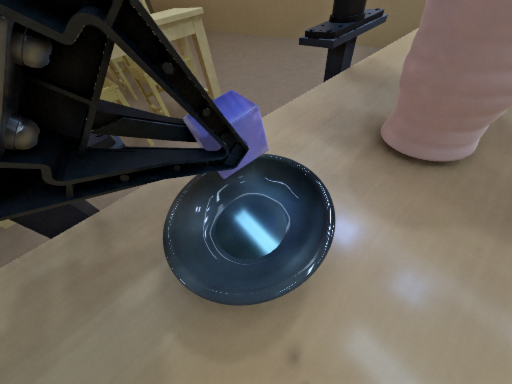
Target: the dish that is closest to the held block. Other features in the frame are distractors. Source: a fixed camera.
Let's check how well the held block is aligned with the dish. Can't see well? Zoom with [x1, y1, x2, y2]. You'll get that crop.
[120, 40, 430, 350]
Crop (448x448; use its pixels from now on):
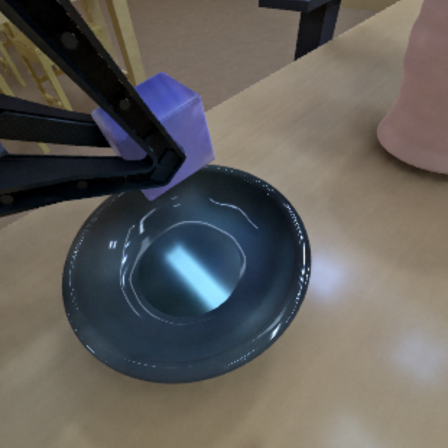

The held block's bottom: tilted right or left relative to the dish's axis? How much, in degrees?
right, 7.4°

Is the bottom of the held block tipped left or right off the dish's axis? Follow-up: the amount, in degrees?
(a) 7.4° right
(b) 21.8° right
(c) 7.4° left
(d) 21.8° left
a

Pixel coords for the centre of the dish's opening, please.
(180, 241)

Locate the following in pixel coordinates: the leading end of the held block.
(168, 164)

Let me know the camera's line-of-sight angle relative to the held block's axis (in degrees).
50.3°

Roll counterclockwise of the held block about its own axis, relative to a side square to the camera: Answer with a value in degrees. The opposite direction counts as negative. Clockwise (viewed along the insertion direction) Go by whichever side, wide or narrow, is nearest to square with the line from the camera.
+13.6

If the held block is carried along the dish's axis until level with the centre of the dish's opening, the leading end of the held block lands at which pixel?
(174, 185)

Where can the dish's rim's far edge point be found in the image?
(163, 173)

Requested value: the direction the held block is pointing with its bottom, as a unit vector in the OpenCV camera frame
[0.24, 0.56, 0.80]

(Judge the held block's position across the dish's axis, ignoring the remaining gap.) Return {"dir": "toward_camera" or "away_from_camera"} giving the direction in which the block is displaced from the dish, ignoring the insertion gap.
{"dir": "away_from_camera"}

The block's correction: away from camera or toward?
Toward the camera.

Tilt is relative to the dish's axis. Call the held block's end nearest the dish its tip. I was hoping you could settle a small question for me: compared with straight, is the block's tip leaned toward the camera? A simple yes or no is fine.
No
